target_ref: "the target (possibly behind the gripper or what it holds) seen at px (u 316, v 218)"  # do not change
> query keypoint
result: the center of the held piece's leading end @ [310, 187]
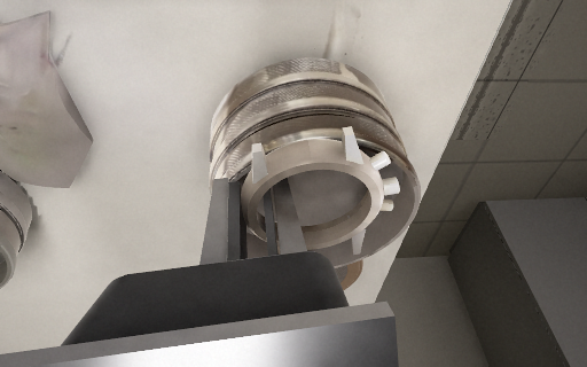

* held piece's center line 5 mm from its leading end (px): [312, 200]
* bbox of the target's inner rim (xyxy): [216, 147, 413, 270]
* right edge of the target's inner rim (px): [415, 201]
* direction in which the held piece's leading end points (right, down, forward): [-0.11, -0.72, 0.68]
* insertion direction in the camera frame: [-0.11, -0.74, 0.66]
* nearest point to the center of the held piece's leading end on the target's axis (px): [317, 223]
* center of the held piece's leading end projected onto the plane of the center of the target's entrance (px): [309, 183]
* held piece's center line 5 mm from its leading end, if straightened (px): [312, 200]
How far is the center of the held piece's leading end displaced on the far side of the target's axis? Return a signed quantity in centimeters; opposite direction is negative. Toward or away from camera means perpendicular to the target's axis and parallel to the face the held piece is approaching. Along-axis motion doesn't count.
-1.81
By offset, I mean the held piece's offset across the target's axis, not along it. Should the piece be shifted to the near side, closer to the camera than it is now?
No
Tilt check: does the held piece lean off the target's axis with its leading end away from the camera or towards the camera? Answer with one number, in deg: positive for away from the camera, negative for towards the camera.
2
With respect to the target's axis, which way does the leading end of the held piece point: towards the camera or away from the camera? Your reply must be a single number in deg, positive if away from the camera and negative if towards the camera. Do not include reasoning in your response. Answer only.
2
